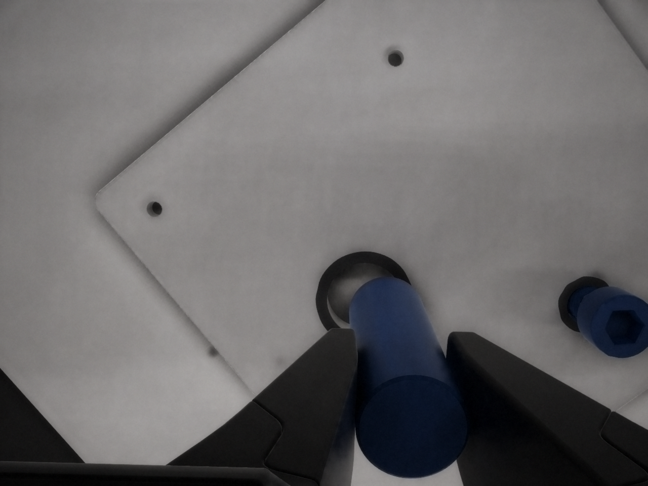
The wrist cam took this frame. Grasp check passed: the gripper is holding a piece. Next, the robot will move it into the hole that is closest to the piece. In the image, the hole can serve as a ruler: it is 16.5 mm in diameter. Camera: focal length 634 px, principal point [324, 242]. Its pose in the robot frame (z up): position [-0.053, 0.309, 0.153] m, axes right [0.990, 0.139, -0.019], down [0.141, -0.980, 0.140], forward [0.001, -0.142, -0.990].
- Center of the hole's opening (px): [364, 299]
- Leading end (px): [385, 311]
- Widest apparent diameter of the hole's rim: 75 px
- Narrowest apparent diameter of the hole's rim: 72 px
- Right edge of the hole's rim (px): [402, 300]
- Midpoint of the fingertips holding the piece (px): [393, 360]
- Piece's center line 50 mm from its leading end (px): [415, 427]
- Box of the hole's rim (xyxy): [326, 263, 401, 336]
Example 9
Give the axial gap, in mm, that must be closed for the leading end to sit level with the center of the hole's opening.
Can't tell exactly when looking along the axis: probably 0 to 16 mm. A look from the side would help.
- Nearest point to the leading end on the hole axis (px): [365, 304]
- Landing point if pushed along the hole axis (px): [384, 307]
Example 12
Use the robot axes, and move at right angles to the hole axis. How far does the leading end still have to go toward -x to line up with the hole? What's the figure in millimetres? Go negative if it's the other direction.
5
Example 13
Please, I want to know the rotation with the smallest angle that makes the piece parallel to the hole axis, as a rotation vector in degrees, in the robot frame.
[-5, -1, 0]
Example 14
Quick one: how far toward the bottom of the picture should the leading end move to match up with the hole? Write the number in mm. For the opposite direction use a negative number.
-2
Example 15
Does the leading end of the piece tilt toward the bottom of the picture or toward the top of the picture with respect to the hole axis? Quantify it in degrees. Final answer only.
Up, 5 degrees
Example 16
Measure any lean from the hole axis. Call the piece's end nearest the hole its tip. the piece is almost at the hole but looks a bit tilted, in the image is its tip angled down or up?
its tip is angled up.
